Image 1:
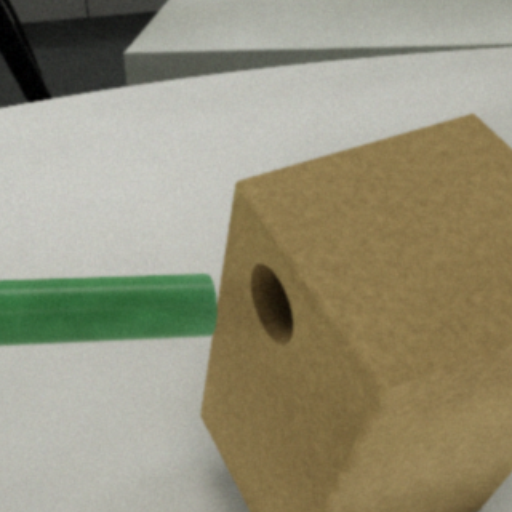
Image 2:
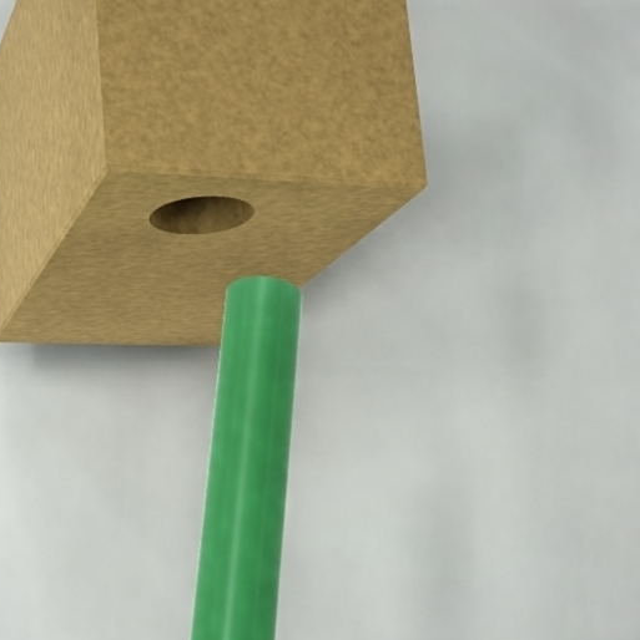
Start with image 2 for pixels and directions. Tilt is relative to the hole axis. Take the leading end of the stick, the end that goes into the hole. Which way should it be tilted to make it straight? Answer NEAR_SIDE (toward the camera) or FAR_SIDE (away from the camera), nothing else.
NEAR_SIDE

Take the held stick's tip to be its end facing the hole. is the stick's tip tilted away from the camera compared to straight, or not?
yes

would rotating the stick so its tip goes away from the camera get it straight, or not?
no

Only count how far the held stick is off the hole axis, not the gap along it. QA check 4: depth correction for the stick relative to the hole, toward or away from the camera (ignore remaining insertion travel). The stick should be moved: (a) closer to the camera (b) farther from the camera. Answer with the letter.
b

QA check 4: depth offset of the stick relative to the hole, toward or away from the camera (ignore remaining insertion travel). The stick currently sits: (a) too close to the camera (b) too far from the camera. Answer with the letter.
a

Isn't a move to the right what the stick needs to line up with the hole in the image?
No

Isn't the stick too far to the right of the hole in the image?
Yes

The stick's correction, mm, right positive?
-6 mm

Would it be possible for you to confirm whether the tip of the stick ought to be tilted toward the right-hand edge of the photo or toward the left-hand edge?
It ought to be tilted toward the left-hand edge.
